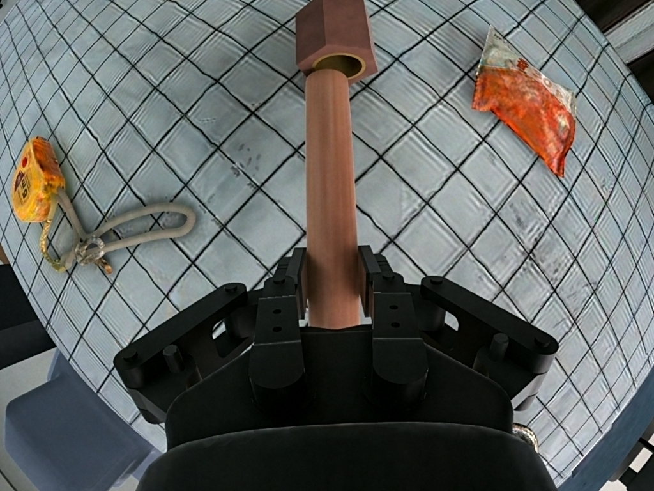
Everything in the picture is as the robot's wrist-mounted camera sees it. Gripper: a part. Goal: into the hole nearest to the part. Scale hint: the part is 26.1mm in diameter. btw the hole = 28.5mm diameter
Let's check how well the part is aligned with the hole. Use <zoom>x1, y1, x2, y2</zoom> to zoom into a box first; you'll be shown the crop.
<zoom>250, 20, 500, 270</zoom>
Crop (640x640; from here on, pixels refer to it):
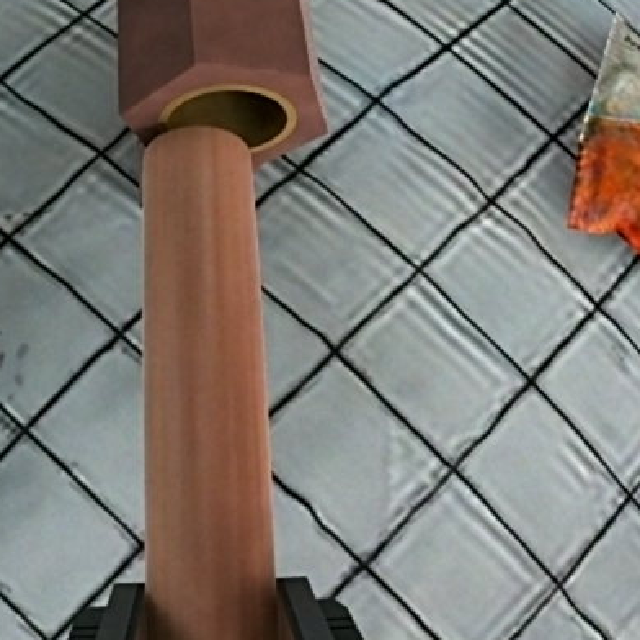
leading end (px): (196, 156)
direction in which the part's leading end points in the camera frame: [-0.03, -0.99, 0.12]
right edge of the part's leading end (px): (250, 154)
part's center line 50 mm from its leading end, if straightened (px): (208, 347)
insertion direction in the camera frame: [-0.05, -1.00, -0.02]
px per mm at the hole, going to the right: 4.2
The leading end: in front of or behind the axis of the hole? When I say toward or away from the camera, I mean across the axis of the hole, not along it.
behind
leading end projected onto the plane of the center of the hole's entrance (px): (195, 139)
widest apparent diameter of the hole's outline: 120 px
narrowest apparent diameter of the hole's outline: 62 px
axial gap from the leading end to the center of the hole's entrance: 5.0 mm
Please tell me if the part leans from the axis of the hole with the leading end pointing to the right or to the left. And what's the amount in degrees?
right, 1°
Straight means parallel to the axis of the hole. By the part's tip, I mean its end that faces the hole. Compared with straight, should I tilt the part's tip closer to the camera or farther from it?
Closer to the camera.
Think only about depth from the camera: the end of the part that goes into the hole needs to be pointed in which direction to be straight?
Toward the camera
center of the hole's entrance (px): (227, 122)
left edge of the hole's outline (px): (167, 127)
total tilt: 9°
